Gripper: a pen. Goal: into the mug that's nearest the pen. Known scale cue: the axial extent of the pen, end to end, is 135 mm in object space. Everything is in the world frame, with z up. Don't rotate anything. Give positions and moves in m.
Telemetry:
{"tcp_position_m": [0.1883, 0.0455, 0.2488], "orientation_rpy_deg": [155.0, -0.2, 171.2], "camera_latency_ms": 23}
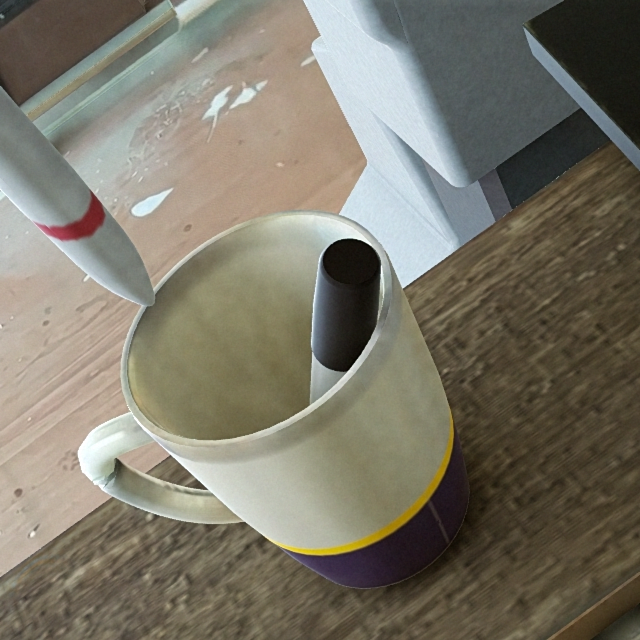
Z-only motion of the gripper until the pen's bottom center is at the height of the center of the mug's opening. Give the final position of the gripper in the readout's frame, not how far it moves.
[0.1883, 0.0455, 0.2359]
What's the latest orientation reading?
[155.0, -0.2, 171.2]
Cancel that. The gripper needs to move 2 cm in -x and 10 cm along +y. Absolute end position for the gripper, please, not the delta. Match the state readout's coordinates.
[0.1683, 0.1455, 0.2488]
